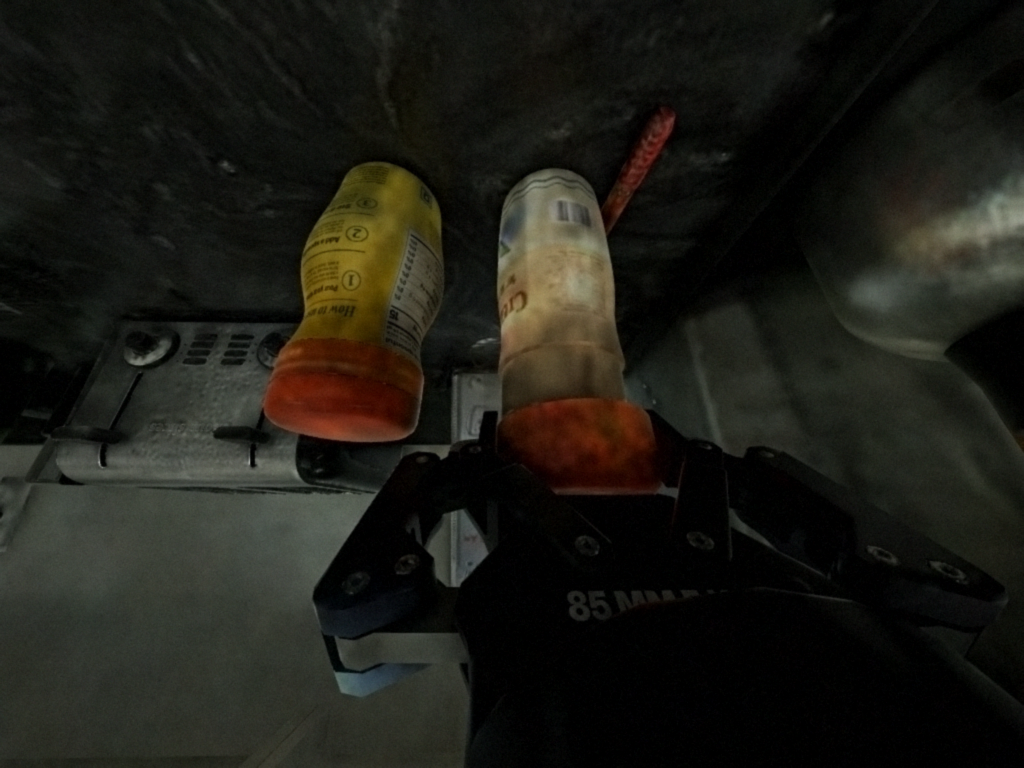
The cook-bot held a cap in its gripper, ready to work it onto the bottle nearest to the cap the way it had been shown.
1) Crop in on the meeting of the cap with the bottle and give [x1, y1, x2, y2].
[440, 290, 700, 550]
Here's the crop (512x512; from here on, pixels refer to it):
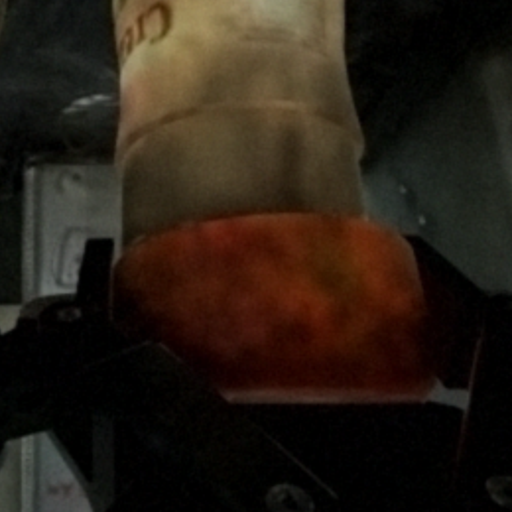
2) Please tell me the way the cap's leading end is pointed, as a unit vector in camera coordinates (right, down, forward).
[-0.01, -0.88, 0.48]
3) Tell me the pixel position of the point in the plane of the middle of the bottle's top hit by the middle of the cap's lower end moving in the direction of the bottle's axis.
(253, 240)
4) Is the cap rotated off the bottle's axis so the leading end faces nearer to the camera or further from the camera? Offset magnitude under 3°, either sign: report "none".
further
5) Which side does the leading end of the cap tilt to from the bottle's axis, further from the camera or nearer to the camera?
further
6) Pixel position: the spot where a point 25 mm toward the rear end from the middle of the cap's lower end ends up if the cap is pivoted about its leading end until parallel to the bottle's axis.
(264, 377)
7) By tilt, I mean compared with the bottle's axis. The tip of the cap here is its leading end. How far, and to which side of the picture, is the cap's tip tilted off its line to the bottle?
1.5° to the left
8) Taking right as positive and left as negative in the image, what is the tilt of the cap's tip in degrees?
-1.5°
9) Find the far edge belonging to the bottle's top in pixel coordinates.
(245, 284)
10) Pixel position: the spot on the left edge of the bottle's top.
(122, 262)
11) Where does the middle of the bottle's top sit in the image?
(242, 256)
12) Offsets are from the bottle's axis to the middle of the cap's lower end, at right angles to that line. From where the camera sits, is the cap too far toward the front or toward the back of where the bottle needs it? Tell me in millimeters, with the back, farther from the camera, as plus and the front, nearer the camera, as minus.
-14.1 mm
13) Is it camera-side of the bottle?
Yes.
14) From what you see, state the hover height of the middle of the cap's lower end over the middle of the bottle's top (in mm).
9.6 mm
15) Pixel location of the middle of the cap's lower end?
(256, 276)
